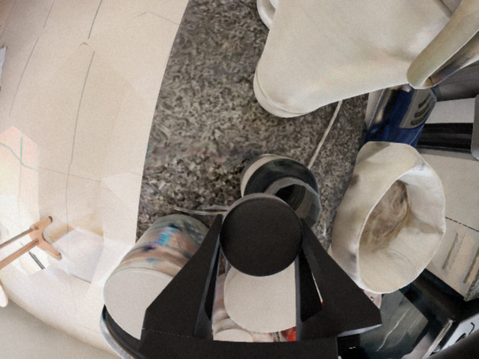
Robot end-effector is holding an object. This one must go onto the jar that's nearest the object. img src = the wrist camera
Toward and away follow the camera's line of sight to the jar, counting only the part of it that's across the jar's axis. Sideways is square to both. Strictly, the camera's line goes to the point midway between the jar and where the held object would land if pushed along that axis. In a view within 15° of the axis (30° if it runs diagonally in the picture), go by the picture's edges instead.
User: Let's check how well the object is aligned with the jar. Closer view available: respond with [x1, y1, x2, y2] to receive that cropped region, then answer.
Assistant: [140, 110, 370, 340]
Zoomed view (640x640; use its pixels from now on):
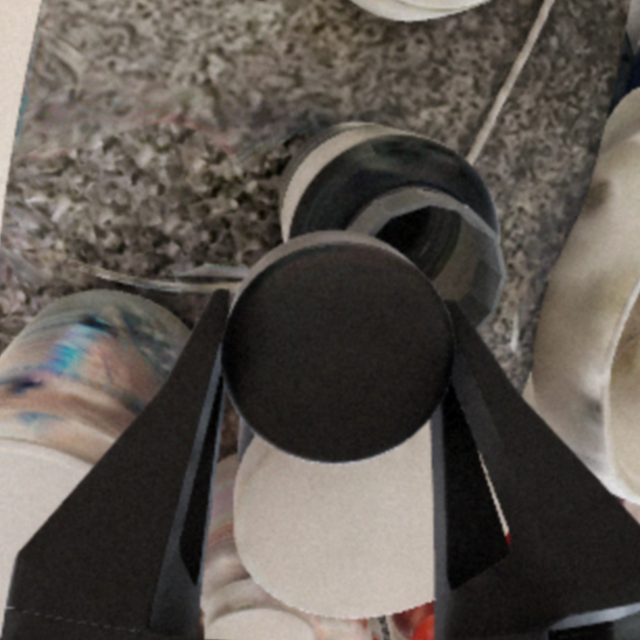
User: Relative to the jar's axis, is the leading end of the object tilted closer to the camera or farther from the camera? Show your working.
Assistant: If it were straight, the object would be seen about 24° from end-on
It's seen about 17° from end-on
Its back end leans 24 - 17 = 7° closer to the camera, so its leading end points farther from the camera
So: Farther
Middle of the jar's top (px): (429, 282)
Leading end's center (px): (332, 332)
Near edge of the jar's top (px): (390, 212)
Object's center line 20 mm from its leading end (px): (341, 361)
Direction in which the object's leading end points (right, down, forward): [0.00, -0.07, 1.00]
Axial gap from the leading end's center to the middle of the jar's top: 11.9 mm
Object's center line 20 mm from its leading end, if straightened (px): (345, 371)
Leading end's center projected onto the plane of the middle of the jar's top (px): (326, 314)
